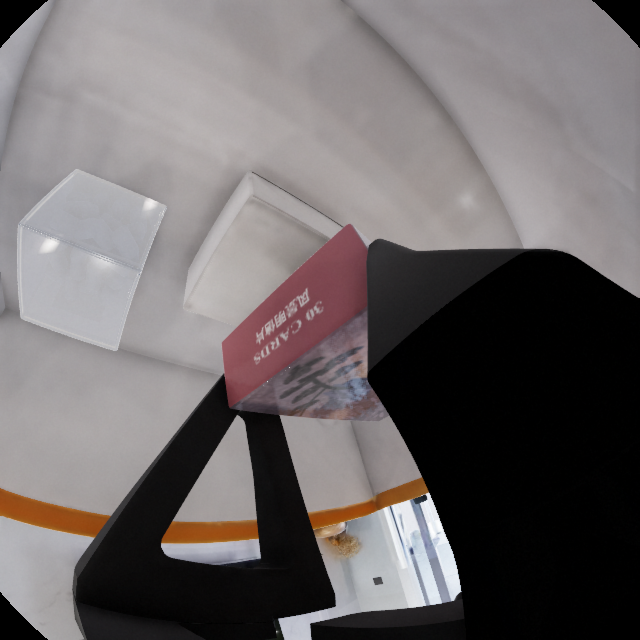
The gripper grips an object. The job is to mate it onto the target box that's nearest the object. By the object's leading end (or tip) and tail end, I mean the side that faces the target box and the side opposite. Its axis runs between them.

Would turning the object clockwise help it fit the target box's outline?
No.
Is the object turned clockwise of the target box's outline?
Yes.
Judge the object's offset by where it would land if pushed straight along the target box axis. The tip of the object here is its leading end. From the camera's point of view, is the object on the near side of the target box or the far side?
The near side.
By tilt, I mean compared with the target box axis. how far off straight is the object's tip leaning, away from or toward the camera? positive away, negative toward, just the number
-4°
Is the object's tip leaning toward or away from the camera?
It's leaning toward the camera.
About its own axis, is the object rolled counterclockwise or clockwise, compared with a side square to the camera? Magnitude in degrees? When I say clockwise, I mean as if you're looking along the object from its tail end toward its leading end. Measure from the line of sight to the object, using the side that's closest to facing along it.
23° counterclockwise
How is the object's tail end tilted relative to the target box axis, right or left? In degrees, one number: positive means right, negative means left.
1
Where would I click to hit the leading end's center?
[358, 331]
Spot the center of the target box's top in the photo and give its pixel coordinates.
[355, 321]
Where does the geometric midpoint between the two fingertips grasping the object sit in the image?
[309, 323]
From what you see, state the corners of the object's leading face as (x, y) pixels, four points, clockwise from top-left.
[219, 341], [348, 219], [451, 323], [361, 381]
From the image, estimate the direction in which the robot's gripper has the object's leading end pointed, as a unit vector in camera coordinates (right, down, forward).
[-0.27, -0.77, 0.58]
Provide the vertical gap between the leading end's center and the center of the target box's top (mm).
21.7
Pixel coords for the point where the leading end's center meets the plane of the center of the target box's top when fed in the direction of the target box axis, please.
[342, 290]
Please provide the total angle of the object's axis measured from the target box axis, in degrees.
4
